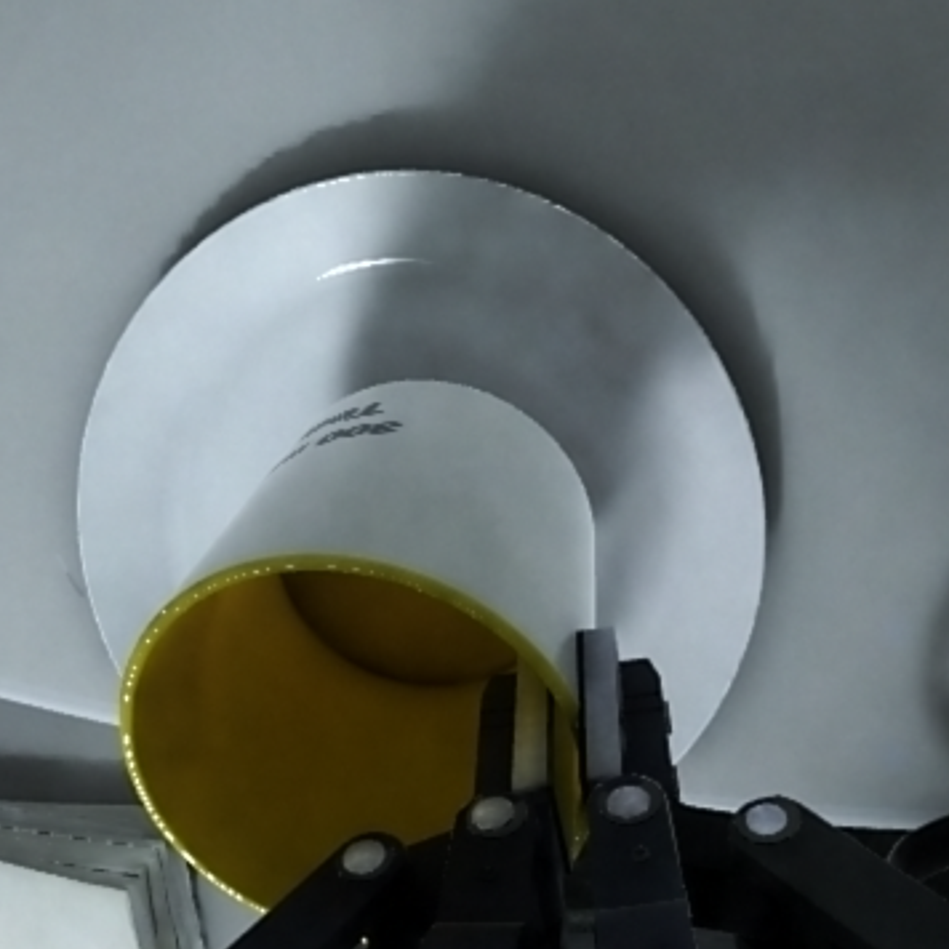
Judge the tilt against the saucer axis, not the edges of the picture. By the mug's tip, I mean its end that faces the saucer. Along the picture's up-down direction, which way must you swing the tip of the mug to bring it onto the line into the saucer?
Downward

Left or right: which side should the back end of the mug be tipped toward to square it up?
Left

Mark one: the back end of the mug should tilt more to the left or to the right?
left

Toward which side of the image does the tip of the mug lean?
Left

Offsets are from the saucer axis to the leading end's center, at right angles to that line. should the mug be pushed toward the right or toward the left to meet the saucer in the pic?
toward the left

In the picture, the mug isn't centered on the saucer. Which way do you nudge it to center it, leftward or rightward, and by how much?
Leftward, 11.5 mm

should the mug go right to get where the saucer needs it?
no

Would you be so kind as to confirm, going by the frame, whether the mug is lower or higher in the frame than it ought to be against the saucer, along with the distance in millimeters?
Higher, 4.0 mm
